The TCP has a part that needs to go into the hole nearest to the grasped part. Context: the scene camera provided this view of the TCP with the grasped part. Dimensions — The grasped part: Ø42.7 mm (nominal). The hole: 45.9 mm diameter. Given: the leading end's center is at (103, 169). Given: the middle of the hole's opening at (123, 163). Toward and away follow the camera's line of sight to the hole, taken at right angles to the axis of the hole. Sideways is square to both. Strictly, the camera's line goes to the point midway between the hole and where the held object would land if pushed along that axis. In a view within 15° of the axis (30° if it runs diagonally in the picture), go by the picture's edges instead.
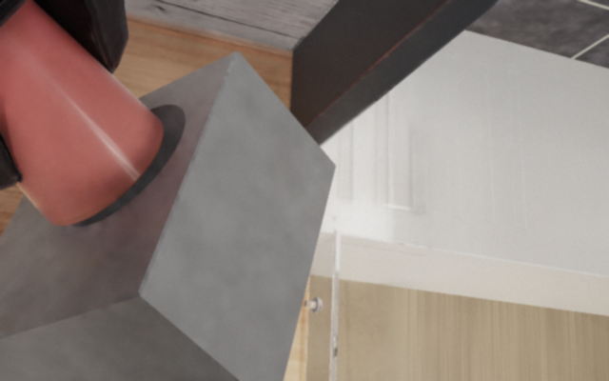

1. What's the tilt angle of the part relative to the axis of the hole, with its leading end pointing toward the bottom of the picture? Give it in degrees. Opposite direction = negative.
3

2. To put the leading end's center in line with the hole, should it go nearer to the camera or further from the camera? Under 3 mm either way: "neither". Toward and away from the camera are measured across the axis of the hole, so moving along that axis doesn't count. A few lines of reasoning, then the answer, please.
Leading end at (103, 169), hole at (123, 163)
Gap along the axis ≈ 2.1 mm
Pushed straight in, it lands at (108, 173)
Its miss has a component of 3.0 px further from the camera
Scale that way ≈ 1.32 px/mm
Offset = 3.0 / 1.32 = 2.3 mm
=> neither

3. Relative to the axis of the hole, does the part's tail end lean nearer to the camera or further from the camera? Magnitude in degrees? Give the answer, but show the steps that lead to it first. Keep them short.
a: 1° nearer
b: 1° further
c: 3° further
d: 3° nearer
If it were straight, the part would be seen about 69° from end-on
It's seen about 66° from end-on
Its tail end leans 69 - 66 = 3° nearer to the camera, so its leading end points further from the camera
=> d
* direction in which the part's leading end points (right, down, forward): [0.52, 0.66, 0.55]
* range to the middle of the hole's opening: 25.6 cm
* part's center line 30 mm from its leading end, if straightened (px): (26, 96)
